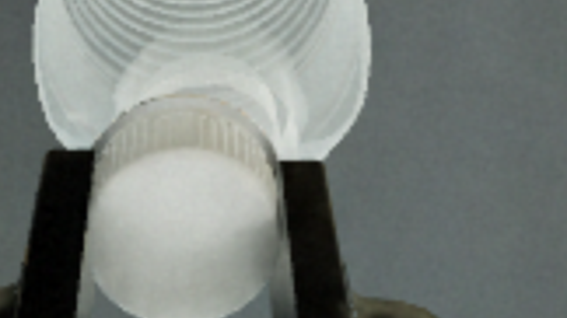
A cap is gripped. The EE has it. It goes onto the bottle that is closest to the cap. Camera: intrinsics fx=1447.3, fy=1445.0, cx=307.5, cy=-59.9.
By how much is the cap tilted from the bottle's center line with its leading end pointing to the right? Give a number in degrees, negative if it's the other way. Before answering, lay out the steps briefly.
Leading end at (182,183)
10 mm back along its center line: (183,218)
If it were straight, that would be at (182,216)
The difference has a component of 1.0 px to the right
At about 7.7 px/mm, that's 1.0 / 7.7 = 0.1 mm
Its back end leans asin(0.1 / 10) = 1° that way, so its leading end points to the left
So: -1
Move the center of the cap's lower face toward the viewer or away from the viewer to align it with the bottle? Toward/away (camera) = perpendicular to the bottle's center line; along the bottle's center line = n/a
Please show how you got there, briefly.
Leading end at (182,183), bottle at (206,153)
Gap along the axis ≈ 14.6 mm
Pushed straight on, it lands at (183,141)
Its miss has a component of 12.4 px toward the viewer
Scale that way ≈ 6.3 px/mm
Offset = 12.4 / 6.3 = 2.0 mm
So: Away
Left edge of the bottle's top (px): (130,155)
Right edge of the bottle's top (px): (282,152)
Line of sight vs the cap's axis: 26 degrees
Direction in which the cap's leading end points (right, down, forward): [-0.09, -0.29, 0.95]
